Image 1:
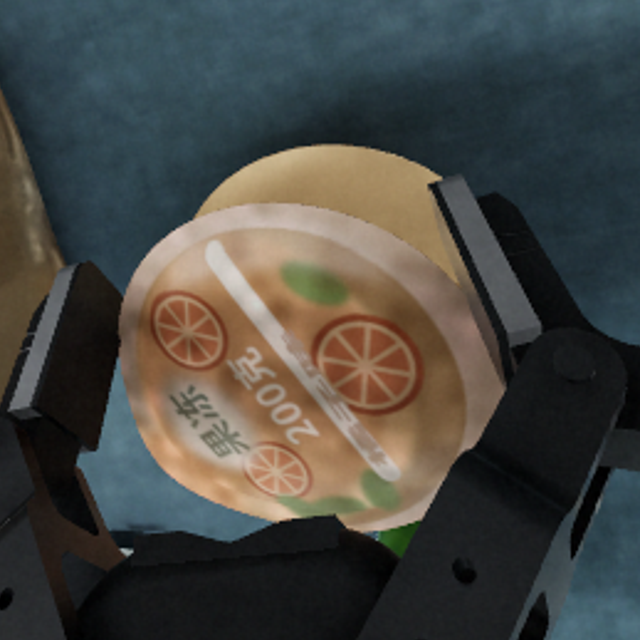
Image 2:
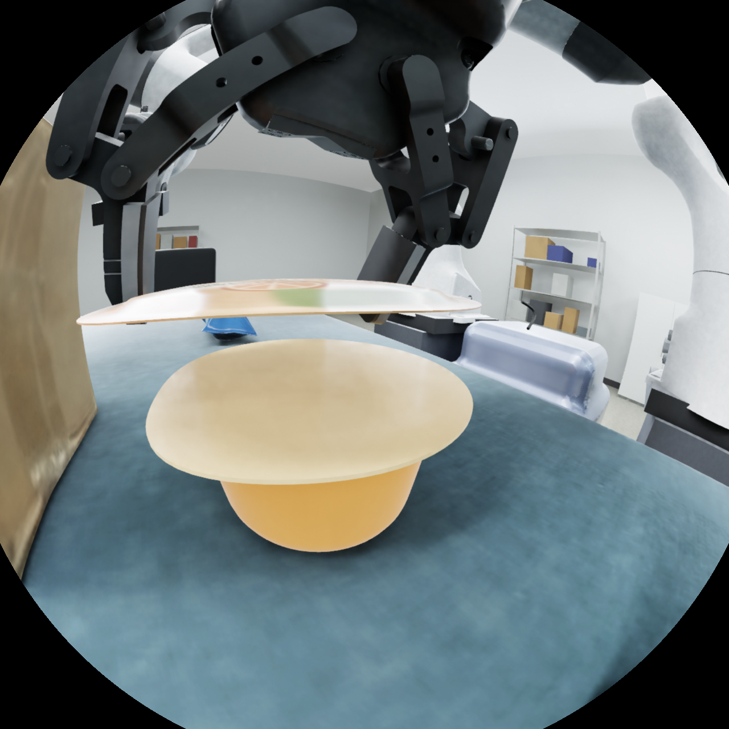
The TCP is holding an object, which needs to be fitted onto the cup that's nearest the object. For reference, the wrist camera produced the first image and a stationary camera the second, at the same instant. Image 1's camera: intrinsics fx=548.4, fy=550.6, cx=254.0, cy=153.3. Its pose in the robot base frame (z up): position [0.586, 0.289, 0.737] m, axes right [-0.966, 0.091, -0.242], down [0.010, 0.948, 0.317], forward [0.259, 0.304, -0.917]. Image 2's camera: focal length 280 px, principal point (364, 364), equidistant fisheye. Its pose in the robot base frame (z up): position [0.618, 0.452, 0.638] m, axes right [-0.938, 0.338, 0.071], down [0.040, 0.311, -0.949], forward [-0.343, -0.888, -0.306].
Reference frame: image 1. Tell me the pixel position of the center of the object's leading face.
(285, 388)
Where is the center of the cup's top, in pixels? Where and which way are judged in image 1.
(330, 313)
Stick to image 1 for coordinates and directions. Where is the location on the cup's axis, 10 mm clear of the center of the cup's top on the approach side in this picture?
(325, 336)
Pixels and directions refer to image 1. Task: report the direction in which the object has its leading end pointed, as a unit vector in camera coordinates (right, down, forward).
[0.27, -0.31, 0.91]
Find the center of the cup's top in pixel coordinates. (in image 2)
(311, 376)
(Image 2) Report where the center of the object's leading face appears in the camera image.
(285, 290)
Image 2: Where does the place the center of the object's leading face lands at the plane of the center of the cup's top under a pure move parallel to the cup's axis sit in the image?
(285, 383)
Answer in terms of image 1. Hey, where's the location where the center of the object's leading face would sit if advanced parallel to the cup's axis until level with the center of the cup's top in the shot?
(302, 325)
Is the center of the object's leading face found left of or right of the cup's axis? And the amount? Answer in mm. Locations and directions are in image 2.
Left, 7 mm
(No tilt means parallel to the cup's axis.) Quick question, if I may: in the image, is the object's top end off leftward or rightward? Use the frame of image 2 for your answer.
It is off 2° leftward.
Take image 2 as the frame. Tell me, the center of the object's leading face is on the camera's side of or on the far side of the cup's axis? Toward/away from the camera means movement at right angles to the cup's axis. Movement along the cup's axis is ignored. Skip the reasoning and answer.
Camera's side
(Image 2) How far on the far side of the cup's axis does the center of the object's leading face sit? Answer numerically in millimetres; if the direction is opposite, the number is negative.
-5
